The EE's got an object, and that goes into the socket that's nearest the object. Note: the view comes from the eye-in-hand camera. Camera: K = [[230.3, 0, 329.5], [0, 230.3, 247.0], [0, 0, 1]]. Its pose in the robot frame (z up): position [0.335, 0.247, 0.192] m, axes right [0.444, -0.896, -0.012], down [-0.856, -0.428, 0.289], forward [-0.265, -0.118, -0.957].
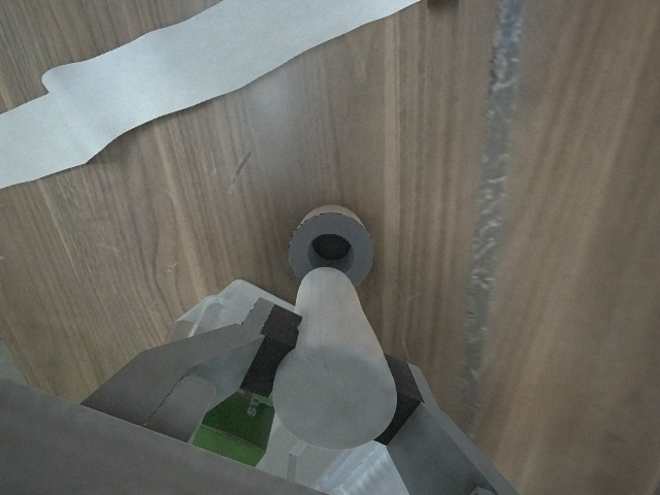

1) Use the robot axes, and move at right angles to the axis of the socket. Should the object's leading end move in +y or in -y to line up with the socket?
+y
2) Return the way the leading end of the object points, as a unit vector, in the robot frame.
[-0.15, -0.02, -0.99]
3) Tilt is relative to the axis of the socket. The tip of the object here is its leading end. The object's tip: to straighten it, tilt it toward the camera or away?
Toward, by 8°.
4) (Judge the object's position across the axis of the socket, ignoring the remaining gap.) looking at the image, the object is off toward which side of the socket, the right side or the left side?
the left side
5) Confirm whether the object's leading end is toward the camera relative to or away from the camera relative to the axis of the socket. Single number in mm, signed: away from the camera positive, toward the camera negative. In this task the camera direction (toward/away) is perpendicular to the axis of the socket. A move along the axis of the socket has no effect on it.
12
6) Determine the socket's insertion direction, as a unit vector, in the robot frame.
[0.00, 0.00, -1.00]
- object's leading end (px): (326, 290)
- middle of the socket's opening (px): (330, 255)
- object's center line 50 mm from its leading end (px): (330, 336)
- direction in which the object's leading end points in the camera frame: [-0.04, -0.15, 0.99]
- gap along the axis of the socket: 28 mm
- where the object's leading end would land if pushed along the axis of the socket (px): (327, 272)
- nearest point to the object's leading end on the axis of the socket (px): (330, 271)
